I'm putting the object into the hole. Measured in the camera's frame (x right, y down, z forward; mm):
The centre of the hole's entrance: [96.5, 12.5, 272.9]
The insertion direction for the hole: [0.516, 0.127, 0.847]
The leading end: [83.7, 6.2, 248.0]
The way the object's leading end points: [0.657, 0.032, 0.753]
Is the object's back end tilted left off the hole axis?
Yes
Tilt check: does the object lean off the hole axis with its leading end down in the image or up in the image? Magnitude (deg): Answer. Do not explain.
Up, 5°
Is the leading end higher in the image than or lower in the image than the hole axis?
Higher
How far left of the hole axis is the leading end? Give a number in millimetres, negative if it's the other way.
-2.1
